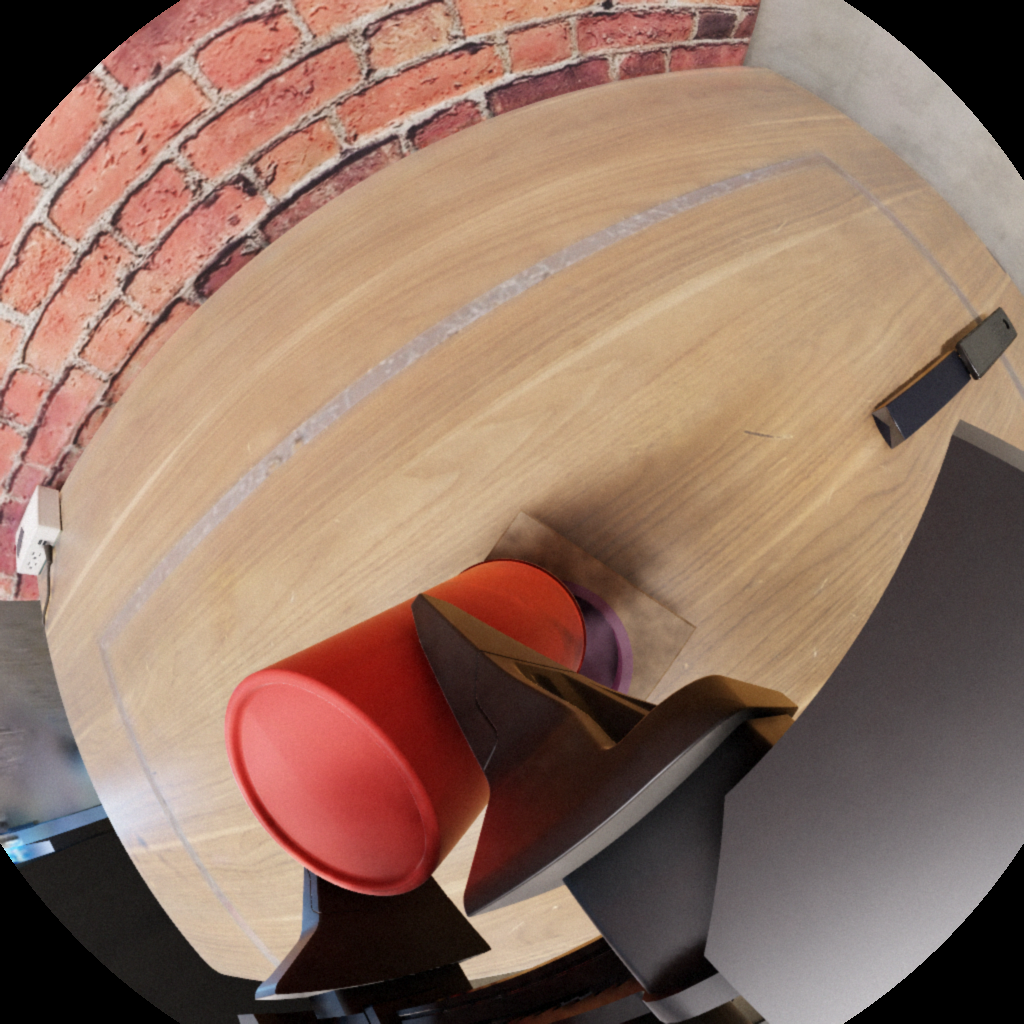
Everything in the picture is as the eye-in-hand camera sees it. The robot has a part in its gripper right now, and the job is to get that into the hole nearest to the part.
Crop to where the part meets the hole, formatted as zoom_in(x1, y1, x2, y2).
zoom_in(160, 300, 720, 860)
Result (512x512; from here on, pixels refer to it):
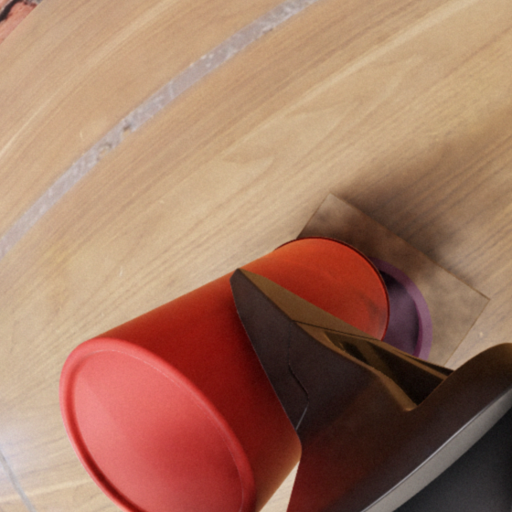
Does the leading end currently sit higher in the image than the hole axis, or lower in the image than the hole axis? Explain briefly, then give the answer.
Leading end at (317, 308), hole at (349, 335)
Gap along the axis ≈ 15.0 mm
Pushed straight in, it lands at (321, 304)
Its miss has a component of 30.6 px up in the image
Scale that way ≈ 1.77 px/mm
Offset = 30.6 / 1.77 = 17.3 mm
Answer: higher
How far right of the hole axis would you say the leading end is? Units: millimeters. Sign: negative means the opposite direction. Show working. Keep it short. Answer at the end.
Leading end at (317, 308), hole at (349, 335)
Gap along the axis ≈ 15.0 mm
Pushed straight in, it lands at (321, 304)
Its miss has a component of 28.3 px left
Scale that way ≈ 1.81 px/mm
Offset = 28.3 / 1.81 = 15.6 mm
Answer: -15.6
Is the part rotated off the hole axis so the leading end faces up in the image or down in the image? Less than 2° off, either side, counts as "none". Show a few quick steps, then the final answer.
Leading end at (317, 308)
50 mm back along its center line: (284, 337)
If it were straight, that would be at (296, 324)
The difference has a component of 14.0 px down in the image
At about 2.48 px/mm, that's 14.0 / 2.48 = 5.6 mm
Its rear end leans asin(5.6 / 50) = 6° that way, so its leading end points up in the image
Answer: up
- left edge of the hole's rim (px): (279, 333)
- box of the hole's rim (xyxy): [279, 264, 422, 401]
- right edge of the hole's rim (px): (422, 334)
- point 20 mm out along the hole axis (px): (346, 343)
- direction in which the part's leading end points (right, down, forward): [0.25, 0.05, 0.97]
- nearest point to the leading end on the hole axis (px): (347, 341)
